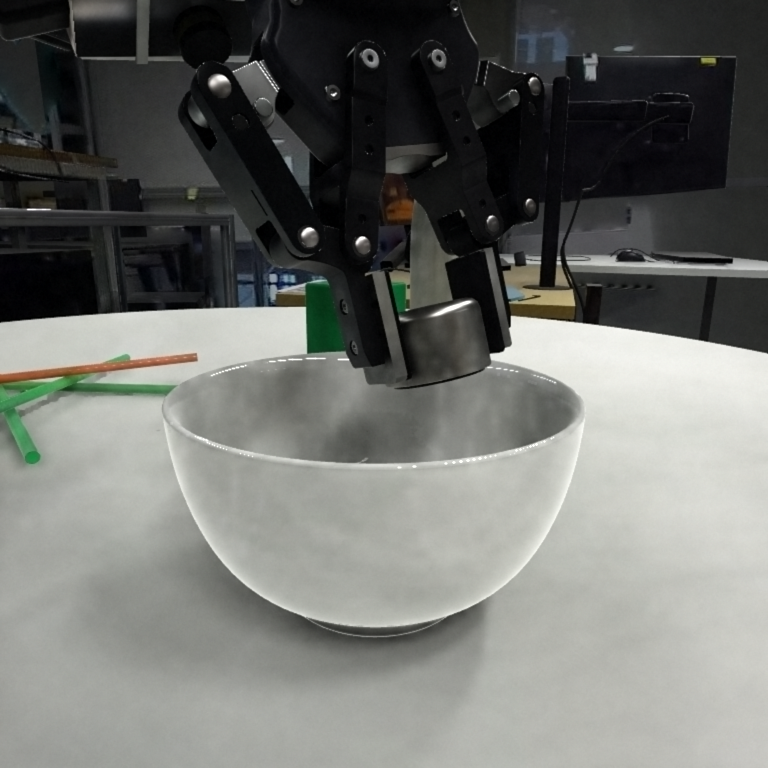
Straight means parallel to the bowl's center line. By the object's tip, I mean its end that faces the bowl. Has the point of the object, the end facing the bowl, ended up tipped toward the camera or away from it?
Toward the camera
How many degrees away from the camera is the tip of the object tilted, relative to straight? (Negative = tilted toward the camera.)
-8°
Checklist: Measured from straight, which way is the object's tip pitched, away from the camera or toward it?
The tip is pitched 8° toward the camera.
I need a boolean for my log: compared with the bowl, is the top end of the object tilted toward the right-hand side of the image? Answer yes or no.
no
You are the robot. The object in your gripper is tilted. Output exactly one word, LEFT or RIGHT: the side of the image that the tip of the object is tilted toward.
RIGHT
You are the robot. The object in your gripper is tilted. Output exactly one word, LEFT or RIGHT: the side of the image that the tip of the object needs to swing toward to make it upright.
LEFT
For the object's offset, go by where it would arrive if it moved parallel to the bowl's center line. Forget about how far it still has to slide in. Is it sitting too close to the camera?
Yes
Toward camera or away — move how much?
6.7 mm away from the camera.
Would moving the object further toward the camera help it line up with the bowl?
No
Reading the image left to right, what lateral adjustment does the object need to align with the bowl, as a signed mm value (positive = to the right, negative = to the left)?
-24.0 mm
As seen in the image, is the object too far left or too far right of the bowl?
Too far right
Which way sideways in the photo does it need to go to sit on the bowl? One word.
left
